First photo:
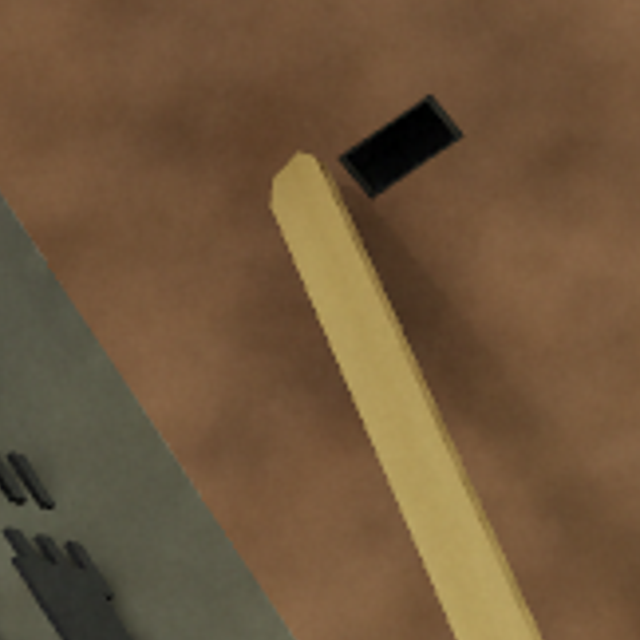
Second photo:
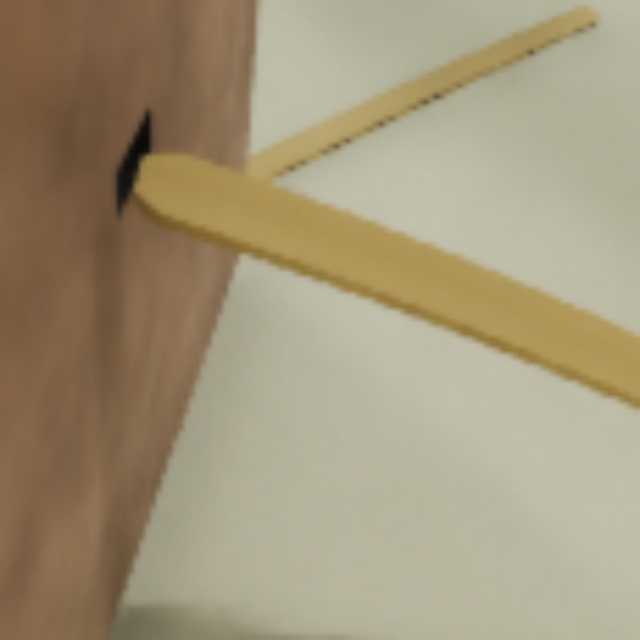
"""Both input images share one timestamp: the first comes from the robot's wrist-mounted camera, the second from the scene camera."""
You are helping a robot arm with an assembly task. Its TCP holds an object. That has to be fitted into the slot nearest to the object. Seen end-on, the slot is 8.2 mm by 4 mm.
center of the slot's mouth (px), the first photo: [400, 147]
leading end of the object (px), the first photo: [291, 169]
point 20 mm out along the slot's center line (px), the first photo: [408, 260]
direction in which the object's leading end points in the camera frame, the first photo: [-0.31, -0.68, 0.66]
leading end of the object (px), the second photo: [136, 178]
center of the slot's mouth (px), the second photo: [134, 159]
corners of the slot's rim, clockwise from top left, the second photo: [149, 107], [149, 149], [119, 214], [118, 171]
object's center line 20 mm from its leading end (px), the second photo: [415, 277]
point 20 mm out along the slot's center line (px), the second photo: [405, 214]
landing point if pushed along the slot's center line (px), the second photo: [102, 172]
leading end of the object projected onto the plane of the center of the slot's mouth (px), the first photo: [291, 156]

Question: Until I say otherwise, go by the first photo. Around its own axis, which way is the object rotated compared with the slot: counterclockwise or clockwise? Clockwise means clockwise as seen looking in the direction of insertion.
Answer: counterclockwise

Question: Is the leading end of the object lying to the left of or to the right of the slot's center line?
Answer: left

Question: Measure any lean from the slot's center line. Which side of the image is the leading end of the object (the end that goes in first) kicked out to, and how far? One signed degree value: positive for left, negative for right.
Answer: 14°

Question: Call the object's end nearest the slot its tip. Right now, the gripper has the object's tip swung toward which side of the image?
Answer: Left

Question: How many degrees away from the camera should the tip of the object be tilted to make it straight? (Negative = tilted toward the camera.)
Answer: 10°
